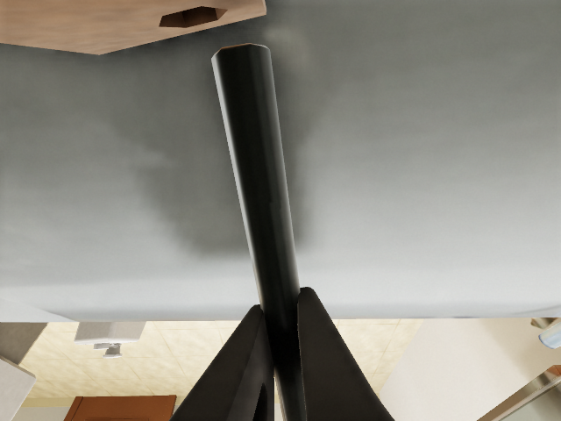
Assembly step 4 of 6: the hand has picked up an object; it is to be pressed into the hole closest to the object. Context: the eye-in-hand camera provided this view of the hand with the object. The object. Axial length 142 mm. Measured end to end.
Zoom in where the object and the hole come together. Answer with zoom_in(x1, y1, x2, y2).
zoom_in(60, 0, 390, 330)
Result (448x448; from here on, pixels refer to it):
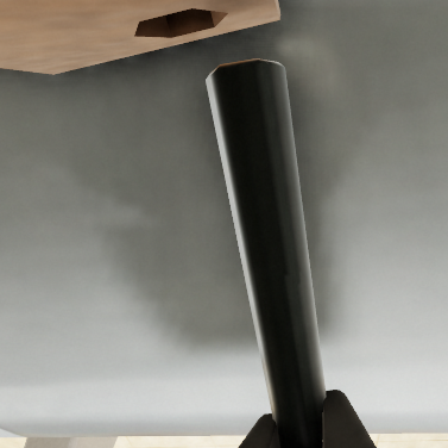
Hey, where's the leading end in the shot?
[243, 67]
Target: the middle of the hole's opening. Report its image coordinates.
[180, 24]
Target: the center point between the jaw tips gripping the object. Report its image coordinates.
[306, 428]
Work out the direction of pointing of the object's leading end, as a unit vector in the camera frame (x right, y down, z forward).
[-0.13, -0.92, -0.37]
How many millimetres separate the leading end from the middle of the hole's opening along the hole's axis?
5.7 mm
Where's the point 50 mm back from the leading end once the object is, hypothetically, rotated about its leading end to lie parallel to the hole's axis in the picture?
[319, 401]
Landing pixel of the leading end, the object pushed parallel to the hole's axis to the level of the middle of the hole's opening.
[229, 4]
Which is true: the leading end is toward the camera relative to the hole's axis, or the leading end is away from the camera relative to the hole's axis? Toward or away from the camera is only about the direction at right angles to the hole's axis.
toward
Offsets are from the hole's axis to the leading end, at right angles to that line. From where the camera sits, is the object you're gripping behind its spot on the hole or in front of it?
In front
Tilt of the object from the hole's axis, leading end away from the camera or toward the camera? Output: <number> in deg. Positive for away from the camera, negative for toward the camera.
4
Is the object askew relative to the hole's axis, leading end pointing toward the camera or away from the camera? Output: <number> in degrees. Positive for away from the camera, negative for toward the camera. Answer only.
4
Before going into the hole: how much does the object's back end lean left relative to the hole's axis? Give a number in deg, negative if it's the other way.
4
